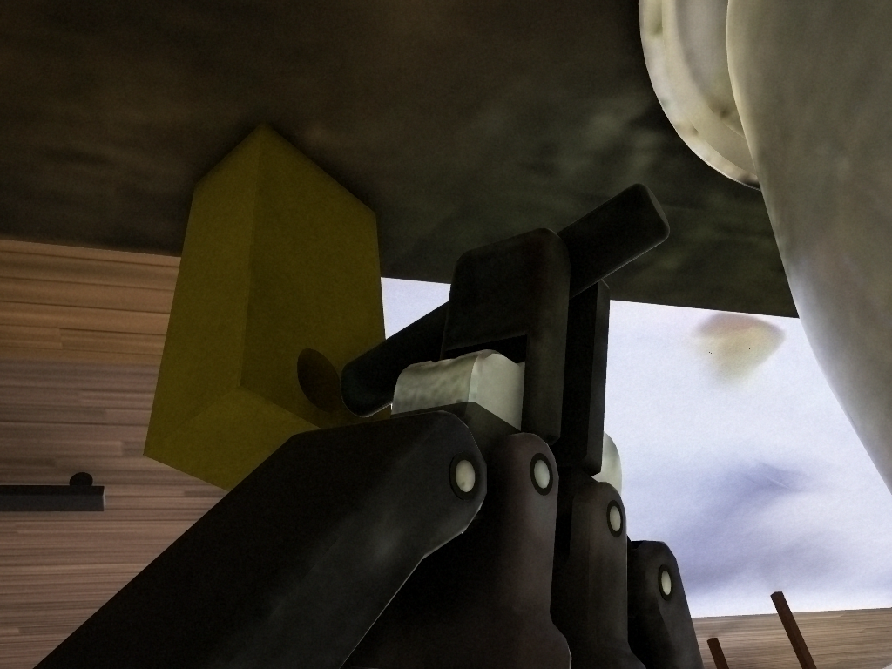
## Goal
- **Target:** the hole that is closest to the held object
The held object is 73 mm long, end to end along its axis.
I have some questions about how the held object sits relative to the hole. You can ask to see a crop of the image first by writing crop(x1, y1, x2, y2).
crop(230, 310, 460, 540)
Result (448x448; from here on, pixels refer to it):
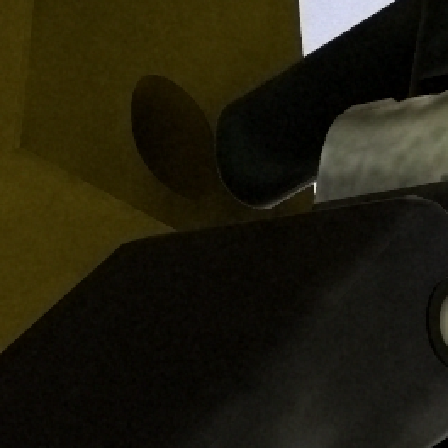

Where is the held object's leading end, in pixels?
(238, 161)

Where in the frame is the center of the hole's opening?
(175, 136)

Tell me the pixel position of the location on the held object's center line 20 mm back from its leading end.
(377, 77)

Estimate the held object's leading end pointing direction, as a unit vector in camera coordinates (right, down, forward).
[-0.77, 0.47, 0.44]

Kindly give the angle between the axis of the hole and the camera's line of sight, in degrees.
56°

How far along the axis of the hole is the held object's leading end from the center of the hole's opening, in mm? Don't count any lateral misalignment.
5 mm

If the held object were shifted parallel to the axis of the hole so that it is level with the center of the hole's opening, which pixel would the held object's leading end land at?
(207, 182)

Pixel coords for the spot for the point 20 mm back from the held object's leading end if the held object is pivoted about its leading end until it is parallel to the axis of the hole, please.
(376, 70)

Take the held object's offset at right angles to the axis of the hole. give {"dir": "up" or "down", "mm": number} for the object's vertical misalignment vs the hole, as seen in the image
{"dir": "down", "mm": 6}

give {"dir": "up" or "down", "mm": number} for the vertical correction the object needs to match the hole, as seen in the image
{"dir": "up", "mm": 6}

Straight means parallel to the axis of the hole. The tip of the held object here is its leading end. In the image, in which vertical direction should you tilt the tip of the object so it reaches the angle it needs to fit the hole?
Down

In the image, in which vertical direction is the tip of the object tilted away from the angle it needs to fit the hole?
Up

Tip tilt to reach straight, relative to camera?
2° toward the camera.

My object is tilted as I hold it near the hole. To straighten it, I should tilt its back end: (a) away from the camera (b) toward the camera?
a

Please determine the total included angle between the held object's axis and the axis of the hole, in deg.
3°
